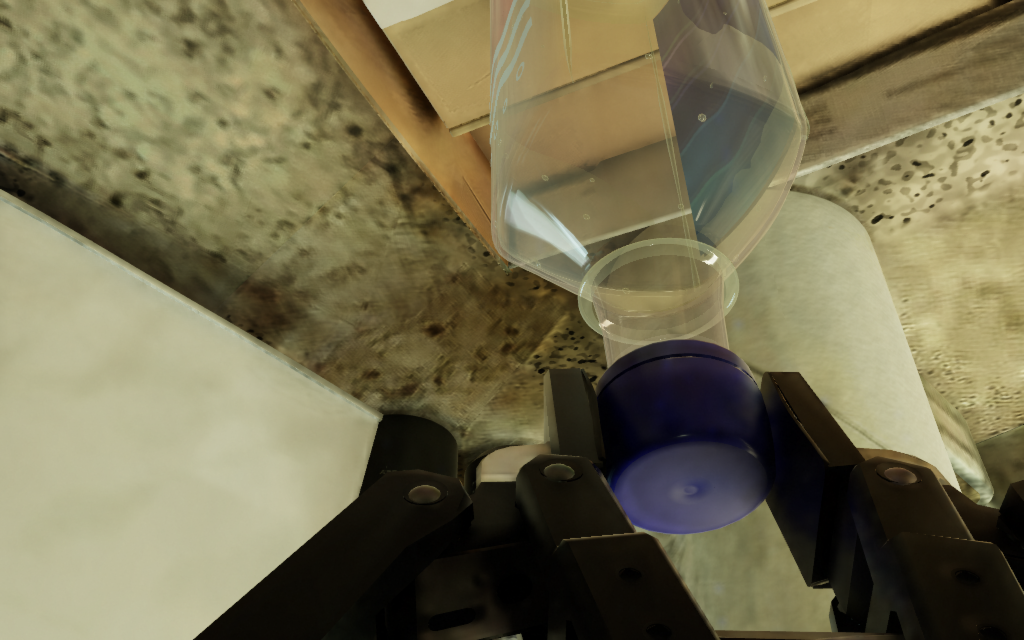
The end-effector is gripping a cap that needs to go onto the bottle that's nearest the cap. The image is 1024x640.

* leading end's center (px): (672, 394)
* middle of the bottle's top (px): (669, 371)
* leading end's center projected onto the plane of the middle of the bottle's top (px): (669, 373)
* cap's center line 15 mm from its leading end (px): (684, 458)
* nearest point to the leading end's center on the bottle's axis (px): (673, 392)
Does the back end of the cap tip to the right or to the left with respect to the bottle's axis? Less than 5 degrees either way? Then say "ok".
ok
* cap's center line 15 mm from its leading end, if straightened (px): (684, 465)
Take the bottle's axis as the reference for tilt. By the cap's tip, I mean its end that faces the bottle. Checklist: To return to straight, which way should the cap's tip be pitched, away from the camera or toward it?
The tip should be pitched 8° toward the camera.
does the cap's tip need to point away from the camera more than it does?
no
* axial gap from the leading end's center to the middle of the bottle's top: 4.7 mm
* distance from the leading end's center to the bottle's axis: 0.7 mm
